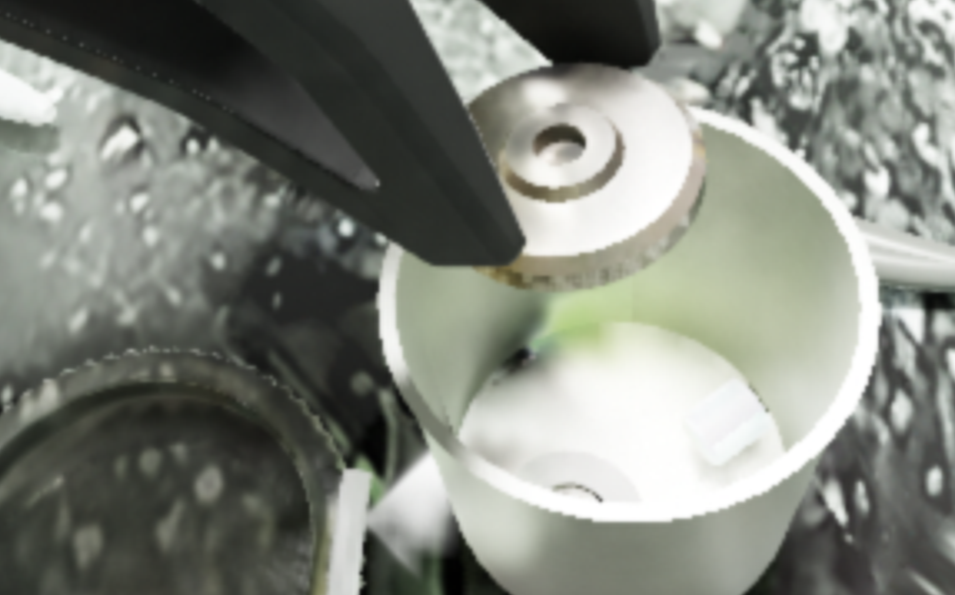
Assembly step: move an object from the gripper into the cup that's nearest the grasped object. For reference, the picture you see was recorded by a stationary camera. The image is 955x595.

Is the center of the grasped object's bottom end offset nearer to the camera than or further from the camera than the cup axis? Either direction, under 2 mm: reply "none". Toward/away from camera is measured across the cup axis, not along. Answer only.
Further
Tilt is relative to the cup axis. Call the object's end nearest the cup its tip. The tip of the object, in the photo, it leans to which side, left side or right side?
right
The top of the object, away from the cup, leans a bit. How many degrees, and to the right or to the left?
5° to the left
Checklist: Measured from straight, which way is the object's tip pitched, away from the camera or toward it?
The tip is pitched 3° toward the camera.
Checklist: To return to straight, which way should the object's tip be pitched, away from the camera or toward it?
The tip should be pitched 3° away from the camera.
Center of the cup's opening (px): [619, 285]
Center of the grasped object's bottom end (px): [566, 184]
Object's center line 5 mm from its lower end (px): [561, 156]
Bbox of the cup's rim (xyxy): [394, 111, 861, 503]
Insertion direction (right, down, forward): [0.14, 0.57, 0.81]
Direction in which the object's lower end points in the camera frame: [0.21, 0.61, 0.76]
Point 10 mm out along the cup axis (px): [620, 240]
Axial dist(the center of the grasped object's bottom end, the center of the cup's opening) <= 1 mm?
No
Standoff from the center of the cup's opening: 16 mm
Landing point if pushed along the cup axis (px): [570, 261]
